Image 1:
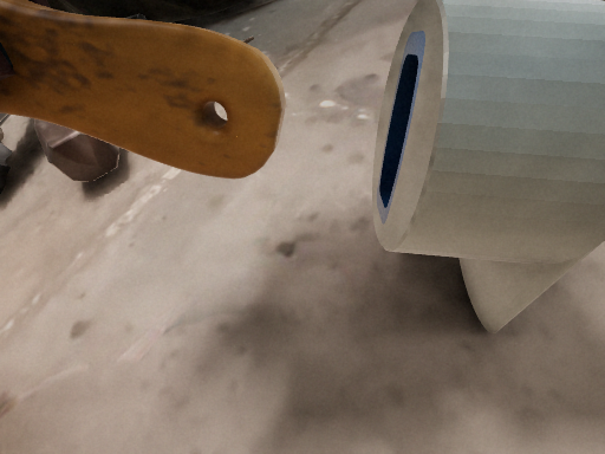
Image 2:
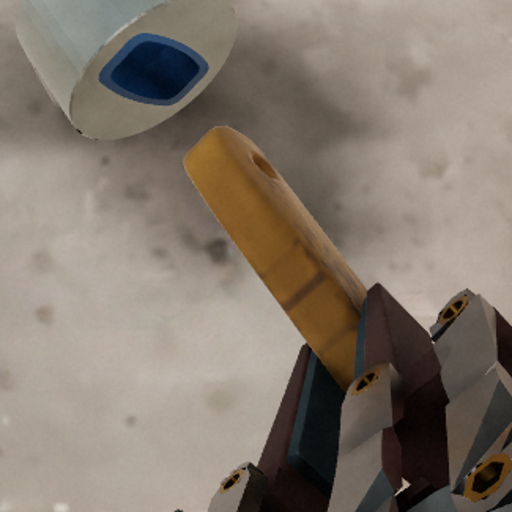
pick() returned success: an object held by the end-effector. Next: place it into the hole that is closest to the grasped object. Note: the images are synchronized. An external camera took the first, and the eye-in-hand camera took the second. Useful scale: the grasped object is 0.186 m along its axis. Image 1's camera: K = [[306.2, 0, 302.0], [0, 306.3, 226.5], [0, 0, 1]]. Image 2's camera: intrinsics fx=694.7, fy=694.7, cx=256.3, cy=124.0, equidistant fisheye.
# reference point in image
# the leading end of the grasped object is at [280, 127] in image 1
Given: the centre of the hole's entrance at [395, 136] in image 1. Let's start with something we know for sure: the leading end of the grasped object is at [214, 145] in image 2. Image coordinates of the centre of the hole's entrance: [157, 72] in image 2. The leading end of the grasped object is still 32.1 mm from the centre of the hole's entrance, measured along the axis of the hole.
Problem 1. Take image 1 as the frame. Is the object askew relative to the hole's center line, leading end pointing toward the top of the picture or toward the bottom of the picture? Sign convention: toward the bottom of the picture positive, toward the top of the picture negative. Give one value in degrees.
10
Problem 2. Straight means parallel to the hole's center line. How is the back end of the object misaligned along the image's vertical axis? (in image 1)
Tilted up
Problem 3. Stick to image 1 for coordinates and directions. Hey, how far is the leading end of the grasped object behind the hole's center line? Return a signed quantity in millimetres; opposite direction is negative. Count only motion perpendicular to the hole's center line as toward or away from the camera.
-0.1
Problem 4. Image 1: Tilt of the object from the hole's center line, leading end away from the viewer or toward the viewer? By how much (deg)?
Away, 3°
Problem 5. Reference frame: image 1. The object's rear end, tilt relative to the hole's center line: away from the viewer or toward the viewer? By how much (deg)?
Toward, 3°
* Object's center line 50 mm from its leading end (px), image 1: [100, 80]
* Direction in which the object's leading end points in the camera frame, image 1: [0.97, 0.23, 0.06]
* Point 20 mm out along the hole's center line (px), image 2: [192, 116]
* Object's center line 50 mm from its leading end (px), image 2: [307, 273]
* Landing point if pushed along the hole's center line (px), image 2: [157, 72]
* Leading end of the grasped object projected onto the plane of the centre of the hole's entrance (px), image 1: [395, 135]
